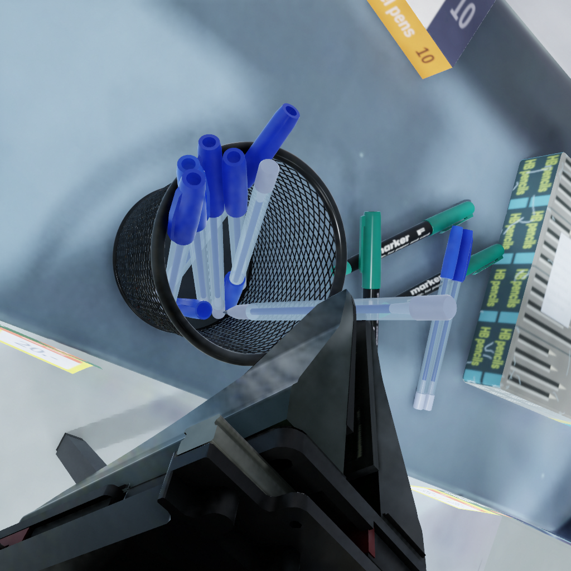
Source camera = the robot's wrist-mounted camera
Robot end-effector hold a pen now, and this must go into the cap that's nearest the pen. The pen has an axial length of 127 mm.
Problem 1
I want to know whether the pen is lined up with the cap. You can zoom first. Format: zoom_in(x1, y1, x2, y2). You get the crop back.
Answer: zoom_in(180, 250, 280, 350)
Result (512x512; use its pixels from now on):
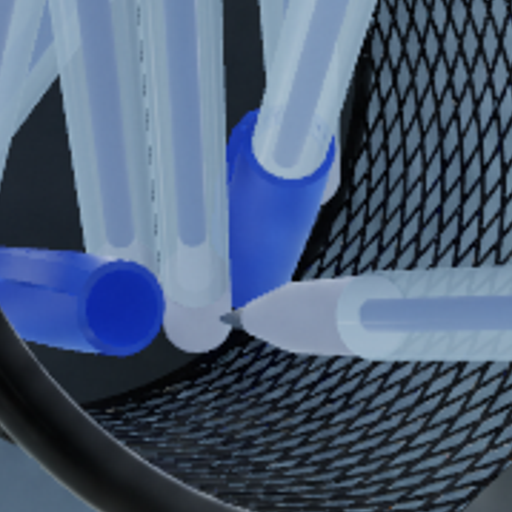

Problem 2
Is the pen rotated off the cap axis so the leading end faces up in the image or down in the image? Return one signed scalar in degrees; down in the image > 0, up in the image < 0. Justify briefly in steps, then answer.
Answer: Leading end at (222,318)
30 mm back along its center line: (406,314)
If it were straight, that would be at (384,343)
The difference has a component of 31.9 px up in the image
At about 11.93 px/mm, that's 31.9 / 11.93 = 2.7 mm
Its tail end leans asin(2.7 / 30) = 5° that way, so its leading end points down in the image
Final answer: 5

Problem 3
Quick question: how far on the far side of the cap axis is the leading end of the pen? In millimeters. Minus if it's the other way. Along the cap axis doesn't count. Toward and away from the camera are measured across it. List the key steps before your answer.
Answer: Leading end at (222,318), cap at (121,308)
Gap along the axis ≈ 15.0 mm
Pushed straight in, it lands at (152,308)
Its miss has a component of 30.1 px away from the camera
Scale that way ≈ 9.47 px/mm
Offset = 30.1 / 9.47 = 3.2 mm
Final answer: 3.2

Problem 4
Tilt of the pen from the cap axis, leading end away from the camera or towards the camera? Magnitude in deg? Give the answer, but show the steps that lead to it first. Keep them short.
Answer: If it were straight, the pen would be seen about 27° from end-on
It's seen about 31° from end-on
Its tail end leans 31 - 27 = 4° away from the camera, so its leading end points towards the camera
Final answer: towards, 4 degrees

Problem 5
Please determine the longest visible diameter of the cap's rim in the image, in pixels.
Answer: 78 px

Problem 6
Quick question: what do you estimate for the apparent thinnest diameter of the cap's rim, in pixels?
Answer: 71 px

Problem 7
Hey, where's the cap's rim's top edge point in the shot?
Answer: (128,269)

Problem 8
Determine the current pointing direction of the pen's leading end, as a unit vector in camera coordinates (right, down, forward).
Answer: [-0.61, 0.05, 0.79]

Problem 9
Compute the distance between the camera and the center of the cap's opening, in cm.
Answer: 27.3 cm

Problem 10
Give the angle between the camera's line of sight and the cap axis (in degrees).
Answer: 25 degrees

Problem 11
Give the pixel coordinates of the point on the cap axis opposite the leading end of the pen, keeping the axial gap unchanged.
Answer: (190,318)
